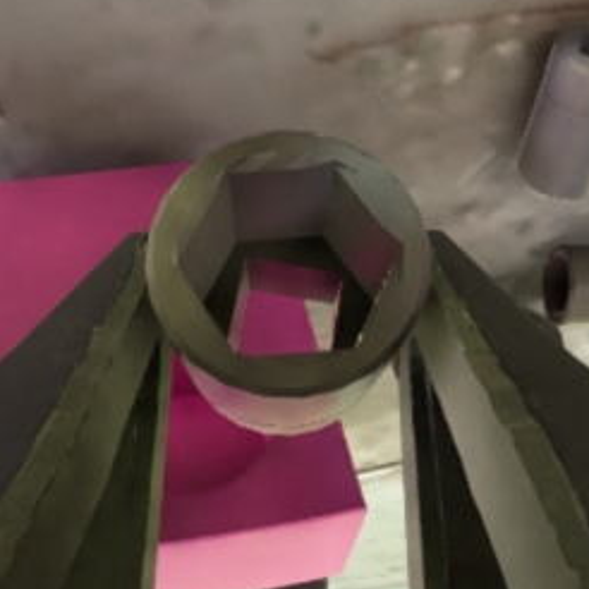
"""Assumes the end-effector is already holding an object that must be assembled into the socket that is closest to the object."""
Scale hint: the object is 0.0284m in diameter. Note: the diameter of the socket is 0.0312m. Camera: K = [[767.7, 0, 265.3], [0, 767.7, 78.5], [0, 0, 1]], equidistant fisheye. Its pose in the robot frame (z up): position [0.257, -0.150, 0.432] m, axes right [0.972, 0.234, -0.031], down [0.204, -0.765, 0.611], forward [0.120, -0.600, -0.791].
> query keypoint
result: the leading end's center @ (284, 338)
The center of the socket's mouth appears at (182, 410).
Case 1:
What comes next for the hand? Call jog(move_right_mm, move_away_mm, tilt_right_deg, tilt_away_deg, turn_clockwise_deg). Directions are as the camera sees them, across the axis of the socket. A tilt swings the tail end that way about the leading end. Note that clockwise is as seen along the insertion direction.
jog(-16.3, 1.7, 3, 20, 0)

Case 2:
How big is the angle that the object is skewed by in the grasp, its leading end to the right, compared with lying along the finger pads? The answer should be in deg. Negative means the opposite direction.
0

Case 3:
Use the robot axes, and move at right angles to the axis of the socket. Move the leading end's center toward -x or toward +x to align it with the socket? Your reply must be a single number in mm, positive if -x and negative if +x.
16.0

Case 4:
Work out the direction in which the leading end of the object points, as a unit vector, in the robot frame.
[0.22, -0.91, -0.35]

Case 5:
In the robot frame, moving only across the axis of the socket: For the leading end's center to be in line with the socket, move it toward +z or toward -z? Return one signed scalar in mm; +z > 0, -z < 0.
-0.3

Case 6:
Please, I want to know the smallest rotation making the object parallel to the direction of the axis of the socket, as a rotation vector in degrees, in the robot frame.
[-20, -4, -1]
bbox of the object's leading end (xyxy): [185, 246, 382, 435]
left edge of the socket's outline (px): (91, 410)
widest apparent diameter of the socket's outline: 183 px
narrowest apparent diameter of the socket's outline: 158 px
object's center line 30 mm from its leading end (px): (287, 277)
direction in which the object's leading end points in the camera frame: [0.01, 0.53, 0.85]
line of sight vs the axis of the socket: 28°
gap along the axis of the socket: 25.3 mm
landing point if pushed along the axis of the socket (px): (278, 417)
